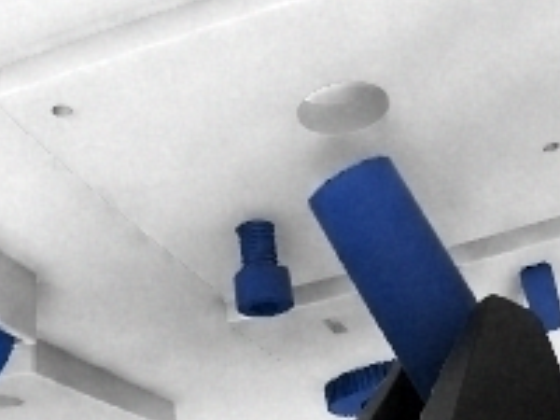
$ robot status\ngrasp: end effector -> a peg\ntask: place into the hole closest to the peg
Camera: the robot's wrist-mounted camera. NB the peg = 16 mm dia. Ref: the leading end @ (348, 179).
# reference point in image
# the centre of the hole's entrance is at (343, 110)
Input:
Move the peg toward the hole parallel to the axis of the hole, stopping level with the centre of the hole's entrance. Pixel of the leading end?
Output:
(333, 93)
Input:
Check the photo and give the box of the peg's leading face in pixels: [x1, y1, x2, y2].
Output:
[306, 153, 389, 204]
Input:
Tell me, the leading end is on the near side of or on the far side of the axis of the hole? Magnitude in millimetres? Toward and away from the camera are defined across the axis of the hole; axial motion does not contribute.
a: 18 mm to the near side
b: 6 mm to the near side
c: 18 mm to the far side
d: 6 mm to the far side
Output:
b
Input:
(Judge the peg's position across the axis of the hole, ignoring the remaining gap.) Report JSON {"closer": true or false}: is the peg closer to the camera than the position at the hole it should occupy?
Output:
{"closer": true}
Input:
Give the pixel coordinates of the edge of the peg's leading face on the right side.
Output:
(389, 156)
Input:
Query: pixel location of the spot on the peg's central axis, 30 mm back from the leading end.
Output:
(440, 334)
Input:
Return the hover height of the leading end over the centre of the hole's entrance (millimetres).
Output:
18 mm
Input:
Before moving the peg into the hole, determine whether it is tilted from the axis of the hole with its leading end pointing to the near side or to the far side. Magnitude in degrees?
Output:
Near side, 14.2°
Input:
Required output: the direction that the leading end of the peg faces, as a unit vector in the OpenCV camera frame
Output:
[-0.51, -0.81, 0.29]
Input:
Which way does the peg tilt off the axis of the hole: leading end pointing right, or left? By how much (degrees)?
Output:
Left, 19.4°
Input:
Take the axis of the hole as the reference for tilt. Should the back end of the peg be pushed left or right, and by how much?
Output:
Left, 19.4°
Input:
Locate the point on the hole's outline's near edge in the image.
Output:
(339, 83)
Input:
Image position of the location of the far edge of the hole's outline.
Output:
(347, 134)
